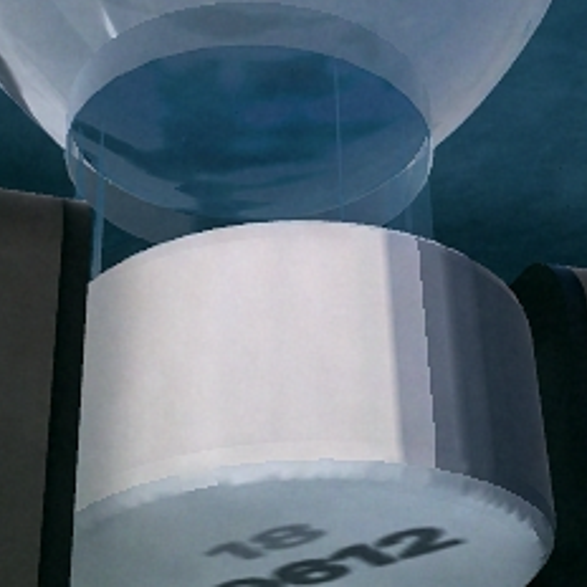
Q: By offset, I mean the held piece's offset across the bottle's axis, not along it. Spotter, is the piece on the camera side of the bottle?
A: Yes

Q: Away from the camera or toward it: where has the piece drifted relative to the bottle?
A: Toward it

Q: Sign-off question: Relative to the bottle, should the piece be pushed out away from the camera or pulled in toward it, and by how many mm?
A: Out away from the camera, 2 mm

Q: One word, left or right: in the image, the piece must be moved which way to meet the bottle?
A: left

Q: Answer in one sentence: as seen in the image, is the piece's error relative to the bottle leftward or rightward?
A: Its error is rightward.

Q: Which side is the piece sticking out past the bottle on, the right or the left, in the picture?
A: right
